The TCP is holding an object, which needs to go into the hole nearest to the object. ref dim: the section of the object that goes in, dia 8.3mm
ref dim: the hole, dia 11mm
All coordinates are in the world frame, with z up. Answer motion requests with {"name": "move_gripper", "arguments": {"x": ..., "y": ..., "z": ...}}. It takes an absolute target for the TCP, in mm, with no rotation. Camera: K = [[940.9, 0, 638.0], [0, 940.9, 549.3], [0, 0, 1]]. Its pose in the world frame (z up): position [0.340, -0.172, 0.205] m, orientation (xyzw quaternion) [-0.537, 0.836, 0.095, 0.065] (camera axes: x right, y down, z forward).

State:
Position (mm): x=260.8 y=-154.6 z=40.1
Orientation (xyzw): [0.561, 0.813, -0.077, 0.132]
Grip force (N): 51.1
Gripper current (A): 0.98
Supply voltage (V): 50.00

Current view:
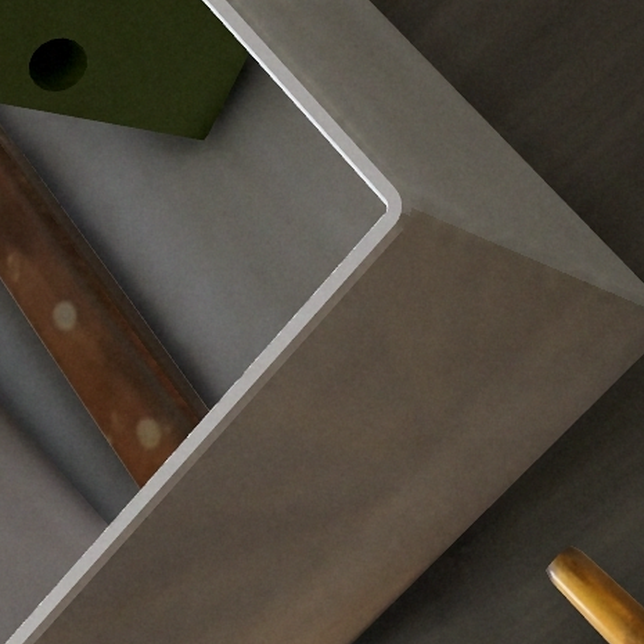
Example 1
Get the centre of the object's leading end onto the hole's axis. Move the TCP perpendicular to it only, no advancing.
{"name": "move_gripper", "arguments": {"x": 259.7, "y": -151.6, "z": 43.0}}
